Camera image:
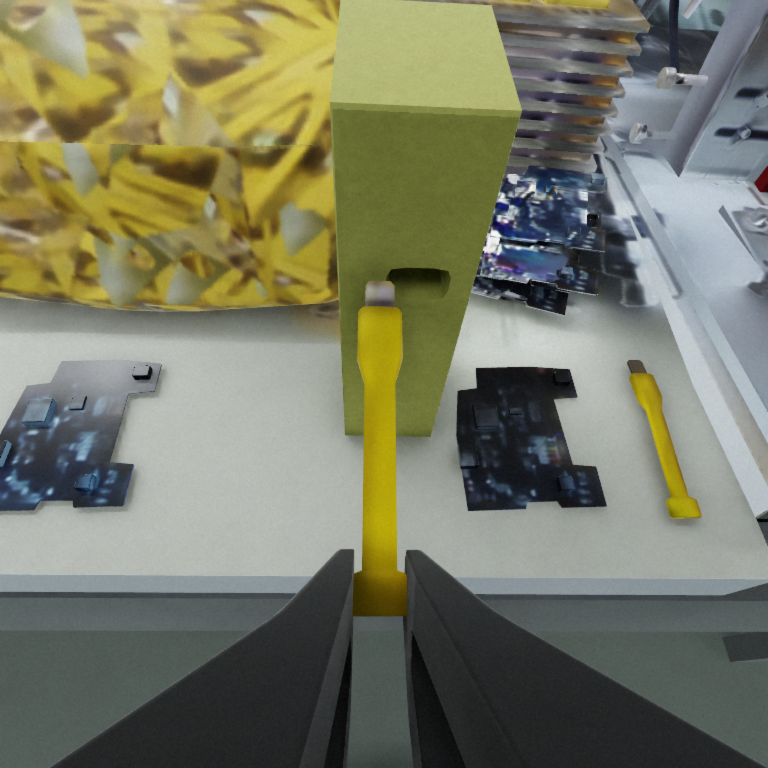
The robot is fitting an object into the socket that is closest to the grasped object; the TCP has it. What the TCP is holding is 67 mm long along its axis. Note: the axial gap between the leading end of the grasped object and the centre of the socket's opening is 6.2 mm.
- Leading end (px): (380,282)
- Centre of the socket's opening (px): (417,284)
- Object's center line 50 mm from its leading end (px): (379,514)
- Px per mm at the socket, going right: 4.2
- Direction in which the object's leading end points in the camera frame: [0.00, -0.94, 0.35]
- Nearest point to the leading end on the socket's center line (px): (418,303)
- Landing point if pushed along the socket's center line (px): (380,263)
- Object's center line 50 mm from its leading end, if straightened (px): (379,501)
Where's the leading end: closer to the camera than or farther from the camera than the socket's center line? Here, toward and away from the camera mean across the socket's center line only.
Closer
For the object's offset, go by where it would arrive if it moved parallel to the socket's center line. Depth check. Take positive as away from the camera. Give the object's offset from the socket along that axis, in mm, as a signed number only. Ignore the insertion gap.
-7.2
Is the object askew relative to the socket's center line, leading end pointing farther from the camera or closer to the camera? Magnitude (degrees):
Closer, 12°
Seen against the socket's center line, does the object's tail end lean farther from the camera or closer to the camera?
Farther
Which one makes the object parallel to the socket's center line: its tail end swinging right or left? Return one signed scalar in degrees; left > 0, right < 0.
-1
